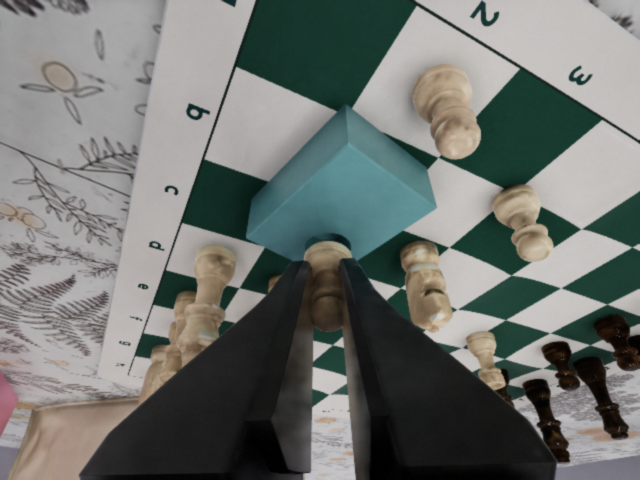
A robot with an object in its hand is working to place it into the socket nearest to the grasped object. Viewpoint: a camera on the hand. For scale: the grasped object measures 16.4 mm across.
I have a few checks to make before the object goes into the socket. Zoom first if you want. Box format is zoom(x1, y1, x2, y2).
zoom(220, 180, 440, 400)
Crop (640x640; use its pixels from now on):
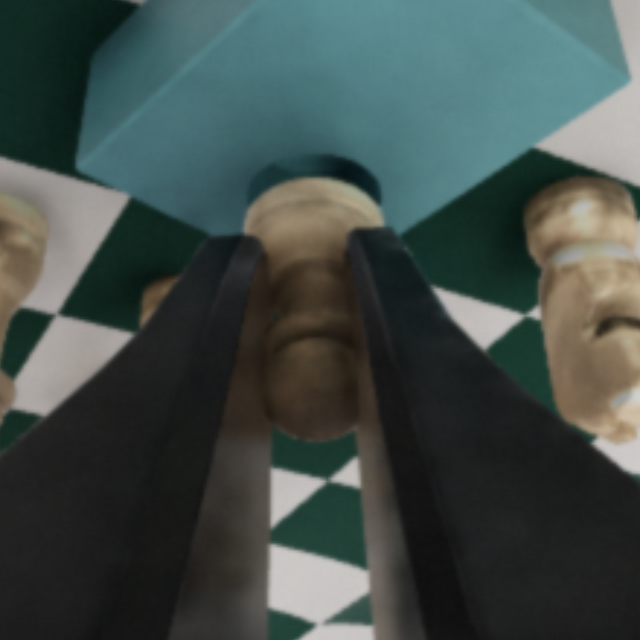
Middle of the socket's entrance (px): (313, 198)
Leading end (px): (314, 228)
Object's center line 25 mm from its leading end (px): (316, 400)
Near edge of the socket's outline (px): (313, 153)
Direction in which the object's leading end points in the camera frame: [0.01, -0.66, 0.75]
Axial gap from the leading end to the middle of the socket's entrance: 10 mm
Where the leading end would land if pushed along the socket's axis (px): (312, 165)
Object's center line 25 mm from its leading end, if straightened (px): (317, 421)
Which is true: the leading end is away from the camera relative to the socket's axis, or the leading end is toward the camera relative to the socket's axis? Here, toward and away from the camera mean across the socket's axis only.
Toward
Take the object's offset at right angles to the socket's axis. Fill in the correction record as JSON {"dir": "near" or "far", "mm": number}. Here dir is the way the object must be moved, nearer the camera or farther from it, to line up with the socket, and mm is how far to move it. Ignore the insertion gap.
{"dir": "far", "mm": 6}
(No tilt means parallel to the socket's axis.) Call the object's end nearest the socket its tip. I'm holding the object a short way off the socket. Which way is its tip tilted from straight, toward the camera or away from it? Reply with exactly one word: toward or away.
away
